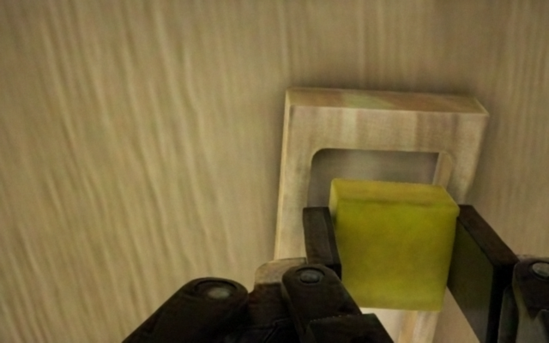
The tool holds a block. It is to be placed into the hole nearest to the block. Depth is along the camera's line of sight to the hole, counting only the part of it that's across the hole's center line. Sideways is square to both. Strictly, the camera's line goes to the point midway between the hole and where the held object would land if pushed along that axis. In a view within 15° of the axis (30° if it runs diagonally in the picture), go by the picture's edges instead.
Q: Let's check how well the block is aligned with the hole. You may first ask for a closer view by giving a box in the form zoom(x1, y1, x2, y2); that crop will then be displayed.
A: zoom(240, 93, 490, 343)
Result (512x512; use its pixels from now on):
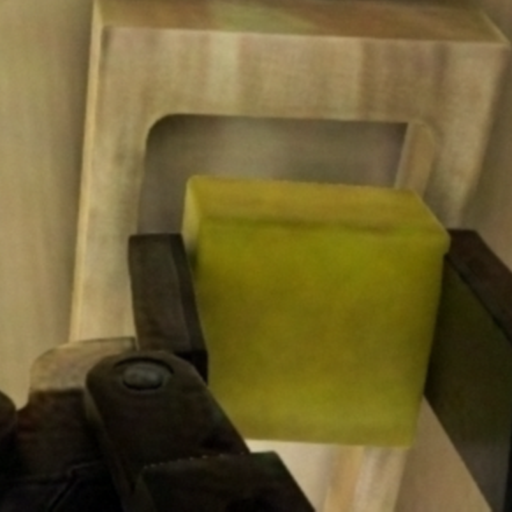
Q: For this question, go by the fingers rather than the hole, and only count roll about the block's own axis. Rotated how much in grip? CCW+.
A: -5°
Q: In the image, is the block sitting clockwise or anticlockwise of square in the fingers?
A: clockwise
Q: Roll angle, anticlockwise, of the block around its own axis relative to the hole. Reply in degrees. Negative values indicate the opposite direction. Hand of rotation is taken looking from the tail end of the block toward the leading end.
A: 0
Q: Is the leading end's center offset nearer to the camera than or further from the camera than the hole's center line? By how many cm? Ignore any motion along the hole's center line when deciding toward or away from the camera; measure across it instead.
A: Further, 0.4 cm
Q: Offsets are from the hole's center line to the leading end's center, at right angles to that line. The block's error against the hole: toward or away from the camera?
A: Away
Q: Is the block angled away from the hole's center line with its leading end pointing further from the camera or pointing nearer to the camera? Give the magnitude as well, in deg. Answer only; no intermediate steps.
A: Further, 11°
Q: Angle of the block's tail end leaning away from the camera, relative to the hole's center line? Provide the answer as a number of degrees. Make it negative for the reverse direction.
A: -11
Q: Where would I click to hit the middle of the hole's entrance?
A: [275, 240]
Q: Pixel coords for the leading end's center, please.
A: [287, 283]
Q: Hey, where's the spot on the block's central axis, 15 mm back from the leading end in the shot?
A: [308, 331]
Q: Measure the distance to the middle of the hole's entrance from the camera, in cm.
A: 18.1 cm
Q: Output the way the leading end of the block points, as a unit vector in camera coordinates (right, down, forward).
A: [-0.01, -0.32, 0.95]
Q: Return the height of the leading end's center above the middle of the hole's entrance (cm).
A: 0.5 cm
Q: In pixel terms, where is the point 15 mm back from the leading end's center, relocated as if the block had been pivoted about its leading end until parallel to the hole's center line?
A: [311, 349]
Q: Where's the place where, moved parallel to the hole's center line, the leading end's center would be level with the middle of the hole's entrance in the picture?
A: [280, 262]
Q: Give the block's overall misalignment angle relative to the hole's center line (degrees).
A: 11°
